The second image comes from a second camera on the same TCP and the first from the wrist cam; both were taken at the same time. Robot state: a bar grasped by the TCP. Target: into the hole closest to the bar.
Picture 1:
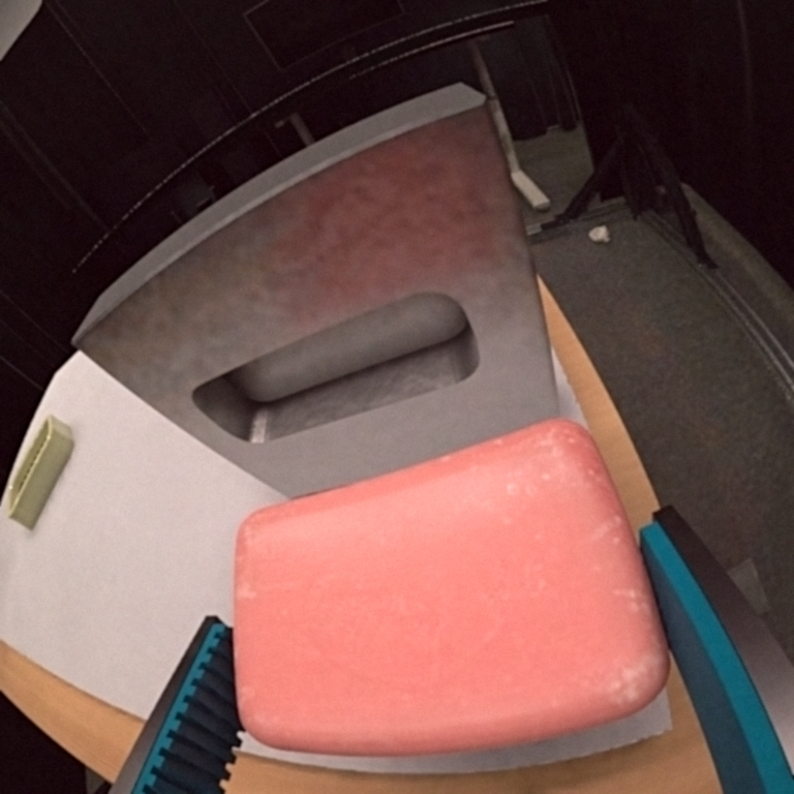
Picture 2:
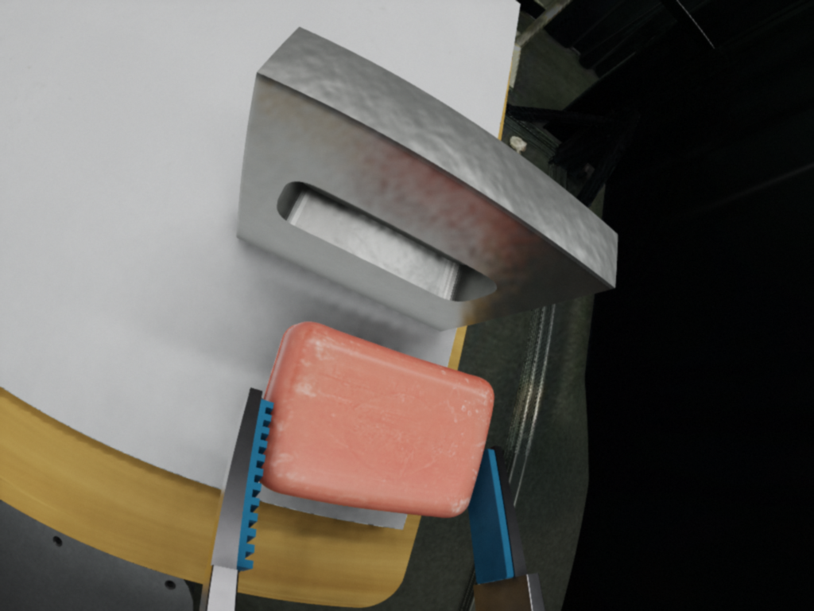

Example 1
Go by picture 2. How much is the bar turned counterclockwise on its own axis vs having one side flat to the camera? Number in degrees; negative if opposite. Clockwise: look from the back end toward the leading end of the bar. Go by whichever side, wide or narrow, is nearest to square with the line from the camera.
-24

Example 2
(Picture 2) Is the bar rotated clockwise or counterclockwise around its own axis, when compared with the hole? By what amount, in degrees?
Clockwise, 2°

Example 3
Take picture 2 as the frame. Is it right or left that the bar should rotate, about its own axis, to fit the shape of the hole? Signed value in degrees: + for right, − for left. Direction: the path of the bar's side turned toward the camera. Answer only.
-2

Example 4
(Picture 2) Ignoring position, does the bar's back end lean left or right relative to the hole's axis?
Right

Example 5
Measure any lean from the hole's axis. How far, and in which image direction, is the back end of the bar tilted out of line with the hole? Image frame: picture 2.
4° to the right

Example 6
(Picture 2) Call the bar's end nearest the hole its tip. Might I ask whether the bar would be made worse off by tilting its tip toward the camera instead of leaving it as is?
Yes

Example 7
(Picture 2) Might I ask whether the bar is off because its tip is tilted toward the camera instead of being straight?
Yes

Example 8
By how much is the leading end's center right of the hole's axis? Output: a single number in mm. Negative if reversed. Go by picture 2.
15.1

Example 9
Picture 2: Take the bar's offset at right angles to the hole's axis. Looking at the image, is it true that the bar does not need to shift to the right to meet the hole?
Yes

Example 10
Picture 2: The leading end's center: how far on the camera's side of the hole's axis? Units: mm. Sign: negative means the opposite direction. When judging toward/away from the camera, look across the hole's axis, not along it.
-11.9

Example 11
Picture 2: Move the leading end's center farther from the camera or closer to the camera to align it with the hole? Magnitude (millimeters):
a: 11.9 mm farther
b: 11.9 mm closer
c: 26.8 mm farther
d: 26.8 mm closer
b

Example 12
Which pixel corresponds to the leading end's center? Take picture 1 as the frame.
(403, 485)

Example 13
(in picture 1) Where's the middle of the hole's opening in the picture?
(323, 383)

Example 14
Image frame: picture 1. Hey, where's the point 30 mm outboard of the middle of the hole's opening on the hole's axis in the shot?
(316, 488)

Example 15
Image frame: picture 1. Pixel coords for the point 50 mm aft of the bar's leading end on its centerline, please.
(442, 724)

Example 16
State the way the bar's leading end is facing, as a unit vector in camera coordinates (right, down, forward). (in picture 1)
[-0.13, -0.77, 0.62]

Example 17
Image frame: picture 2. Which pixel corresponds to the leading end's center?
(397, 353)

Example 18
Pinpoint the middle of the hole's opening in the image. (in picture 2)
(386, 249)

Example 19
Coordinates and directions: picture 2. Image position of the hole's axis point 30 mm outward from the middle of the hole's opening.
(357, 329)

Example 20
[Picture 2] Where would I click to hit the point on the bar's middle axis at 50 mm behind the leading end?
(362, 491)

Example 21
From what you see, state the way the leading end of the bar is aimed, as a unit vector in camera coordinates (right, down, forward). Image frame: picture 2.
[0.24, -0.93, 0.29]

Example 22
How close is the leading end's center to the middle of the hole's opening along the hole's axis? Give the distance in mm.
30.7 mm

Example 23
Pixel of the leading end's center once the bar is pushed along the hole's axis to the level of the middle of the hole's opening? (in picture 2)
(422, 276)

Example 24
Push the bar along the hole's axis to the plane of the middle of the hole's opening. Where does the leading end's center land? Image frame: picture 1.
(396, 377)
